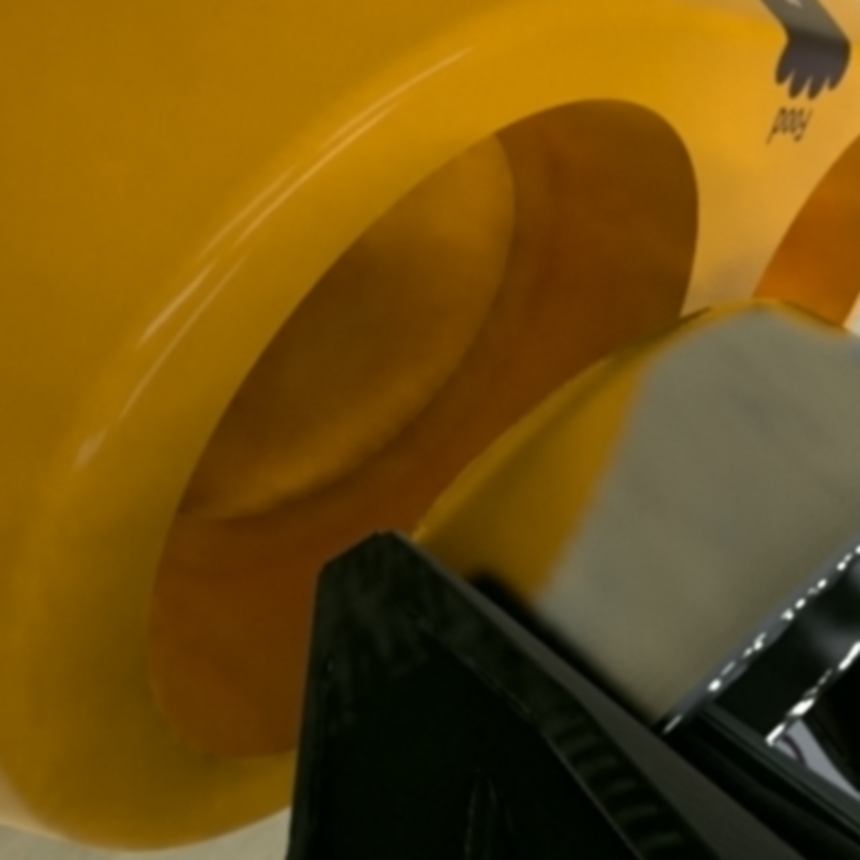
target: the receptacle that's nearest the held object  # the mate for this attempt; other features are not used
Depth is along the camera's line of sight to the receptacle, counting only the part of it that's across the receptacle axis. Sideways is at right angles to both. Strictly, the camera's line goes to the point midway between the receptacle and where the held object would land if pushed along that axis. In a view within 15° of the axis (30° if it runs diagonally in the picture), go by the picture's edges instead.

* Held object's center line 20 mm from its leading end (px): [661, 596]
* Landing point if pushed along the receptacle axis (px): [515, 441]
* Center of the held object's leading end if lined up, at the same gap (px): [572, 487]
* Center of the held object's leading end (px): [589, 500]
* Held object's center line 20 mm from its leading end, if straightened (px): [680, 573]
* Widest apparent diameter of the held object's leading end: 568 px
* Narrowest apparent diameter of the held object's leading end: 188 px

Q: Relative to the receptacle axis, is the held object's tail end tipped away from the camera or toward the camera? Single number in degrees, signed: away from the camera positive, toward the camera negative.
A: 0

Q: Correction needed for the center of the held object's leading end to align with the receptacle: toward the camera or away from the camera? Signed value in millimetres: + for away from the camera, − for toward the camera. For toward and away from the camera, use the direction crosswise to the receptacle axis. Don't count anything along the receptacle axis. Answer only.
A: -10.9

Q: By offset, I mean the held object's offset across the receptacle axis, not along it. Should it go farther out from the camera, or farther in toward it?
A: Farther in toward the camera, 10.9 mm.
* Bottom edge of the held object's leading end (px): [377, 695]
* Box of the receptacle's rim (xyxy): [149, 98, 697, 756]
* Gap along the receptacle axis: 18.5 mm

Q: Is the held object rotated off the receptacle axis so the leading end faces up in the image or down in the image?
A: Up

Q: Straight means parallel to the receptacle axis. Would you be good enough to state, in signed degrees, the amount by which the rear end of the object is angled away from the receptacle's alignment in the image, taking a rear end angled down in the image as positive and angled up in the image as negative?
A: +14°
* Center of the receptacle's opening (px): [495, 425]
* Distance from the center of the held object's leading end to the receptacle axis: 10.9 mm
